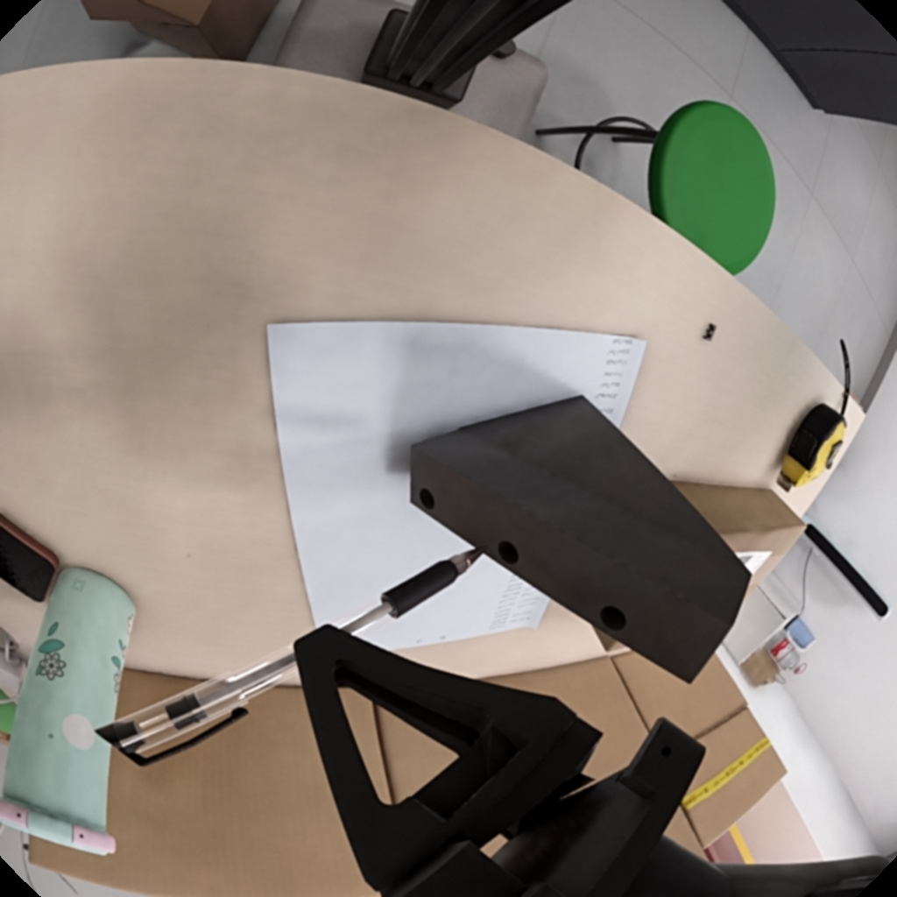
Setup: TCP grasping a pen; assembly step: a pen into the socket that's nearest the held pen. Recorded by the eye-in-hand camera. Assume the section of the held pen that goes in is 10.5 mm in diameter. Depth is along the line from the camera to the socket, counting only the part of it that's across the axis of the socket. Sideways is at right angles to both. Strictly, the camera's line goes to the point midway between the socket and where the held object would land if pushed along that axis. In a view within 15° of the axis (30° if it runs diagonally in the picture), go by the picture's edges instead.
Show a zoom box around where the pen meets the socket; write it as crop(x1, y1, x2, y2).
crop(410, 480, 530, 600)
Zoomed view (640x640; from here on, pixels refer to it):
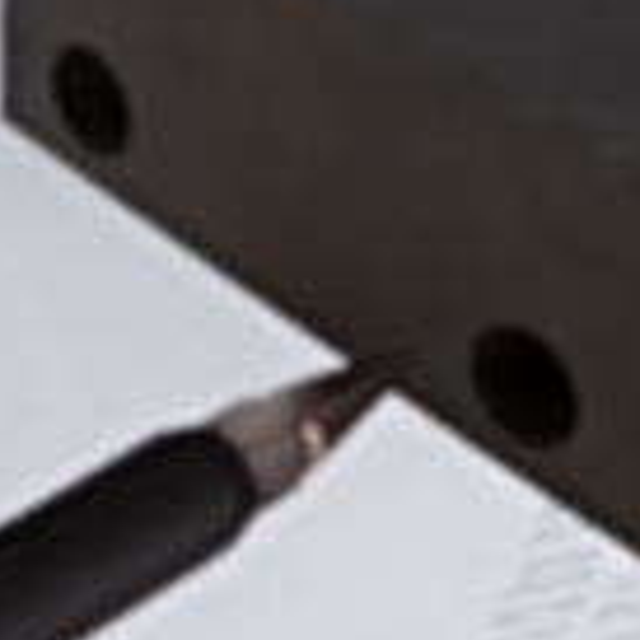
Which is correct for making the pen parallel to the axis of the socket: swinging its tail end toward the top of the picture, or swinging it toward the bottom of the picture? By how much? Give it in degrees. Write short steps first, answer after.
Leading end at (415, 351)
30 mm back along its center line: (141, 524)
If it were straight, that would be at (135, 518)
The difference has a component of 8.0 px toward the bottom of the picture
At about 13.7 px/mm, that's 8.0 / 13.7 = 0.6 mm
Its tail end leans asin(0.6 / 30) = 1° that way, so its leading end points toward the top of the picture
Final answer: Up, 1°
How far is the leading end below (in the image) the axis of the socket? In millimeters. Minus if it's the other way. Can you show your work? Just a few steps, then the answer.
Leading end at (415, 351), socket at (524, 387)
Gap along the axis ≈ 7.2 mm
Pushed straight in, it lands at (473, 314)
Its miss has a component of 88.3 px toward the top of the picture
Scale that way ≈ 12.06 px/mm
Offset = 88.3 / 12.06 = 7.3 mm
Final answer: -7.3
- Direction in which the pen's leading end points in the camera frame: [0.72, -0.28, 0.64]
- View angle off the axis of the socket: 50°
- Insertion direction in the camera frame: [0.73, -0.27, 0.63]
